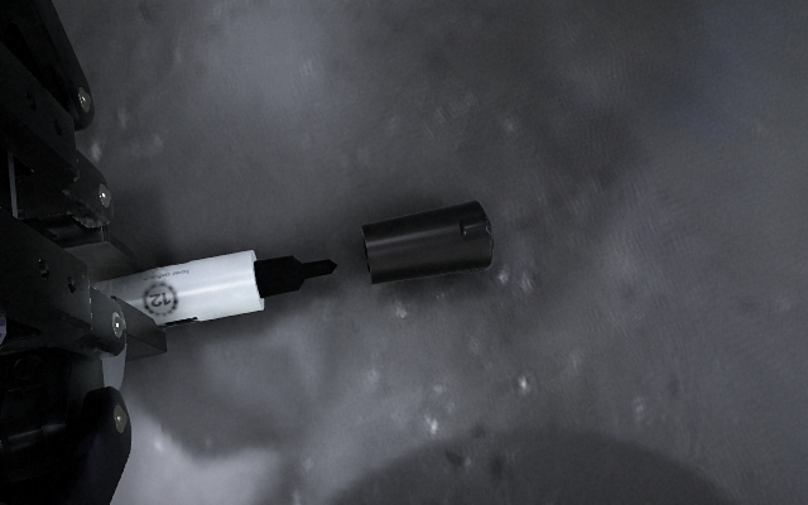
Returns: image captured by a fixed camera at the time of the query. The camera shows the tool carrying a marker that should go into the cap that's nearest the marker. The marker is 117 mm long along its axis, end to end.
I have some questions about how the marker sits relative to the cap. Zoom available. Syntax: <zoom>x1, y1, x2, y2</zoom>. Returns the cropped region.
<zoom>180, 170, 400, 390</zoom>
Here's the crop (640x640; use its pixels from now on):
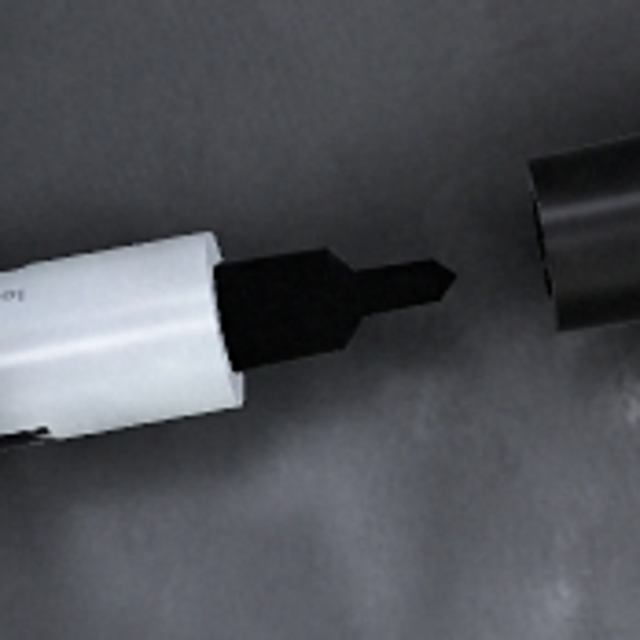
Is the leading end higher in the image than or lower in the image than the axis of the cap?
lower
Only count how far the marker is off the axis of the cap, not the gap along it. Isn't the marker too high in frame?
No
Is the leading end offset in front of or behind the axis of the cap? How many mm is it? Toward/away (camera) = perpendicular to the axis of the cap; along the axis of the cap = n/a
Can't tell exactly from this view: somewhere between 9 mm in front and 20 mm behind. I'd look again from closer, or from another side.
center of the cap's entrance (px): (541, 246)
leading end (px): (458, 275)
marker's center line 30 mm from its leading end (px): (123, 337)
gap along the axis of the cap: 8 mm
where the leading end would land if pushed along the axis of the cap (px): (543, 260)
